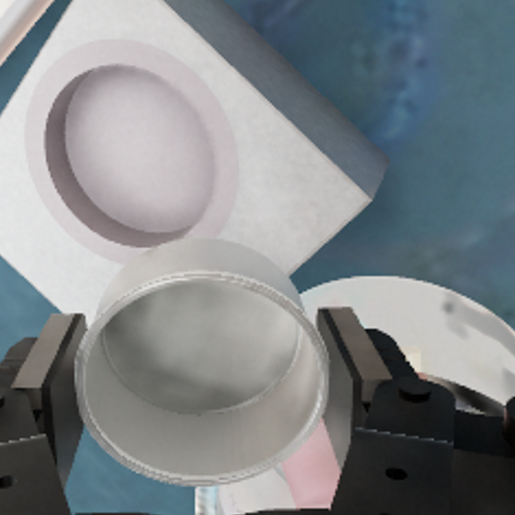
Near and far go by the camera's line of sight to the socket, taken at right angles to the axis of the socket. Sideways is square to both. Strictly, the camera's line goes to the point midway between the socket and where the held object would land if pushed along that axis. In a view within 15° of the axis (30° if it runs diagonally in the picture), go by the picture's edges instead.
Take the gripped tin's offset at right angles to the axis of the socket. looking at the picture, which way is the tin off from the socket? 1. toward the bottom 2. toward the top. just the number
1

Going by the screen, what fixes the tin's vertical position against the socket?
Bring it higher

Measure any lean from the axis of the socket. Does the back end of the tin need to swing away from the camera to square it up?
Yes

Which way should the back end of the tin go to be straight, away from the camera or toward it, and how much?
Away from the camera, 15 degrees.

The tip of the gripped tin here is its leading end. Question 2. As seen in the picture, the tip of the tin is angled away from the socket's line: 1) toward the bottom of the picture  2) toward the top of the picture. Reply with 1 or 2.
2

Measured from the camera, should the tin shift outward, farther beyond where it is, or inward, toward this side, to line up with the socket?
Outward

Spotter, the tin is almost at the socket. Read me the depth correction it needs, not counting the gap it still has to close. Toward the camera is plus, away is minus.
-4 mm

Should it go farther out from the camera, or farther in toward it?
Farther out from the camera, 4 mm.
